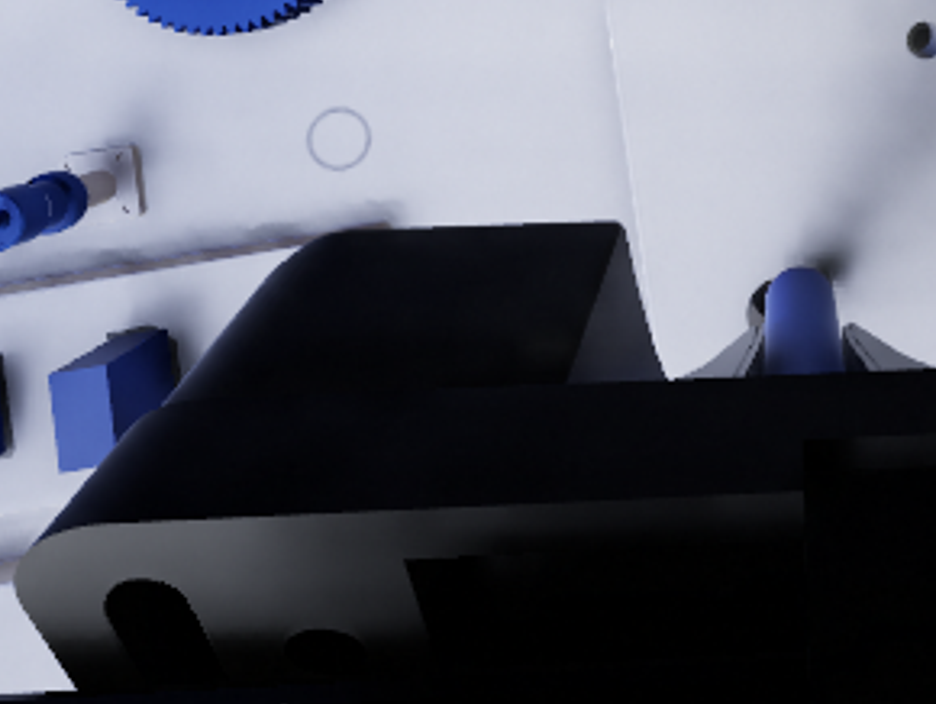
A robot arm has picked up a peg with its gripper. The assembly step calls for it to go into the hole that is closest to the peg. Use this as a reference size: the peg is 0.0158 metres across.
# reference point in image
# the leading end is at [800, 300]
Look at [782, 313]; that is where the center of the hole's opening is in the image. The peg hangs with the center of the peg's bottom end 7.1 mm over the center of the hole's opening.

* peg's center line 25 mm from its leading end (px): [803, 359]
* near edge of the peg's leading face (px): [798, 265]
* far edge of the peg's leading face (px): [802, 335]
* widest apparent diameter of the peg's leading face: 71 px
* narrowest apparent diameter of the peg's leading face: 69 px
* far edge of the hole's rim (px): [784, 350]
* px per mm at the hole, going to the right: 4.2
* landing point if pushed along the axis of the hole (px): [799, 286]
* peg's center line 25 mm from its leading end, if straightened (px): [804, 360]

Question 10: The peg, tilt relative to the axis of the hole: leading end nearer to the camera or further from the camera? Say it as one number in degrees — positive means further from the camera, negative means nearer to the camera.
0

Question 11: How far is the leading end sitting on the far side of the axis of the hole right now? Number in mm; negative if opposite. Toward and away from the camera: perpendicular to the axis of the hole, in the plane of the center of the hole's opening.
-6.0
